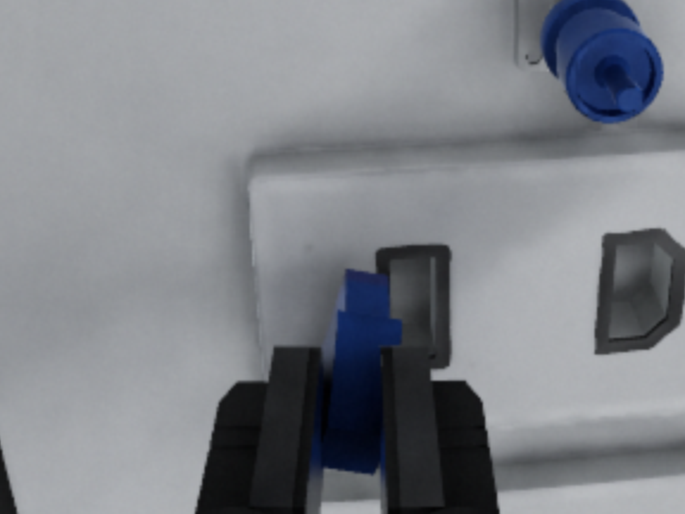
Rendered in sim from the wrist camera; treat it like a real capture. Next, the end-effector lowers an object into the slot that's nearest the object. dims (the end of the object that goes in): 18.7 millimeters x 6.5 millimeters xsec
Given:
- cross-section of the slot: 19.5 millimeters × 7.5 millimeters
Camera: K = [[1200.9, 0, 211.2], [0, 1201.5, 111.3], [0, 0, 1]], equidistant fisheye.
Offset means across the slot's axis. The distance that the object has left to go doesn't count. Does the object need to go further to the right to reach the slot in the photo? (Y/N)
Y
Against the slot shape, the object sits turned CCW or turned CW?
CW
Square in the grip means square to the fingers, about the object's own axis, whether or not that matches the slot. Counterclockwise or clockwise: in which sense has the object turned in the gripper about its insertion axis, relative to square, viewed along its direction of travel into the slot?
Clockwise
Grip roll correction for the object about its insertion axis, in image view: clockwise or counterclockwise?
counterclockwise
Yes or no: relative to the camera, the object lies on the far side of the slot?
No
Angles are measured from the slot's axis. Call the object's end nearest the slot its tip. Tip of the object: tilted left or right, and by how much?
Right by 4°
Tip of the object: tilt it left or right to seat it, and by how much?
Left by 4°
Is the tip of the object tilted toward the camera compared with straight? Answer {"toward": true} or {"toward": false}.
{"toward": true}
